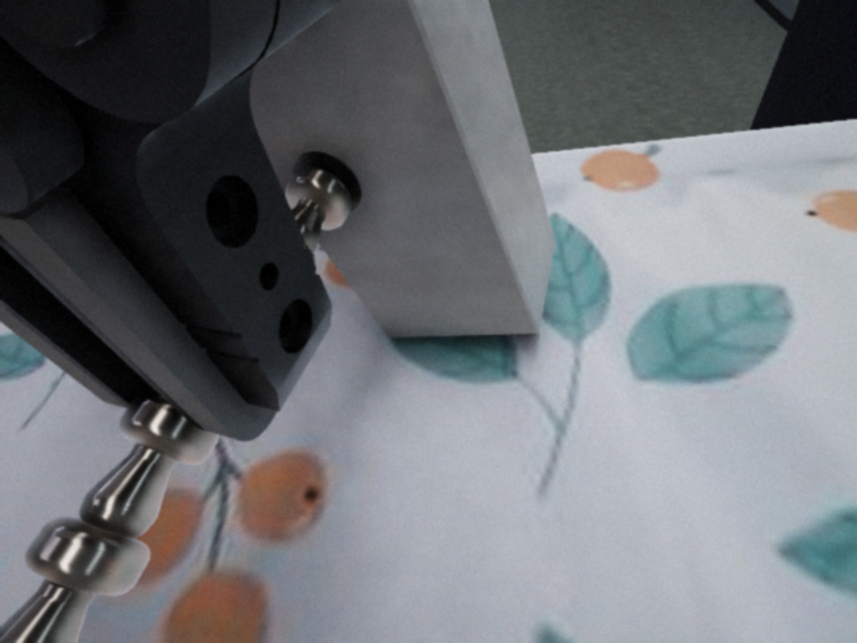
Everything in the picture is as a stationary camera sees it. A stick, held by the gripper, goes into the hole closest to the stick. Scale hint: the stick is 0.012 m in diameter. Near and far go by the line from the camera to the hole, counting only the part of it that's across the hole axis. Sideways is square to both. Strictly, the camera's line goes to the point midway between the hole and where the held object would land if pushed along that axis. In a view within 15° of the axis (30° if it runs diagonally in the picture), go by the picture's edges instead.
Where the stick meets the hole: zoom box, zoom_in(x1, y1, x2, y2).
zoom_in(260, 90, 430, 260)
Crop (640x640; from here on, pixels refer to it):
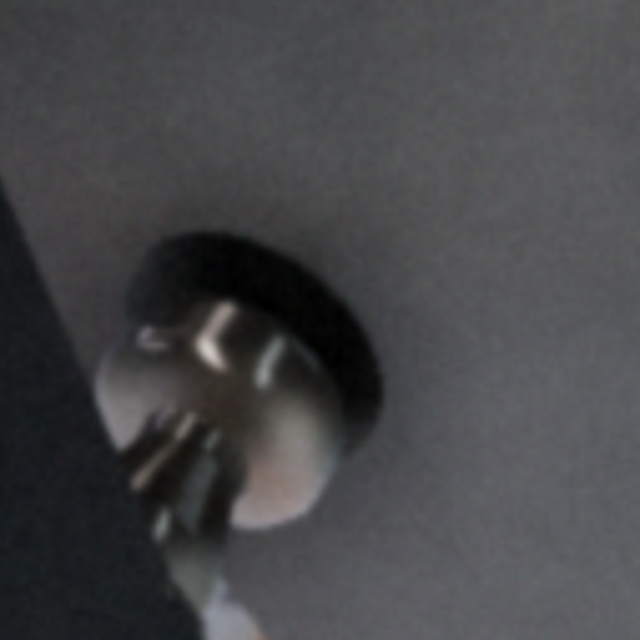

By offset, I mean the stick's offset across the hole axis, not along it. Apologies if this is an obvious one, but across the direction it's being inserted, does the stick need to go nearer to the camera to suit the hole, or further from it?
further

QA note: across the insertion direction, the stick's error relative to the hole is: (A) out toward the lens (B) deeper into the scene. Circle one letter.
A

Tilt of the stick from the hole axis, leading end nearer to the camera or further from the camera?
nearer
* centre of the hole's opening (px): (254,356)
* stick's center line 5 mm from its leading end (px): (204,442)
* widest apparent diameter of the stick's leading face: 247 px
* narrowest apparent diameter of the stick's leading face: 150 px
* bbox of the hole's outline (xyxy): [125, 232, 381, 466]
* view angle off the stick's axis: 50°
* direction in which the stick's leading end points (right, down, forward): [0.30, -0.80, 0.52]

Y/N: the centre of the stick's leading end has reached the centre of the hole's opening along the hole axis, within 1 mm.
no
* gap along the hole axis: 4 mm
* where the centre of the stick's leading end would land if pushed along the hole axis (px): (276,332)
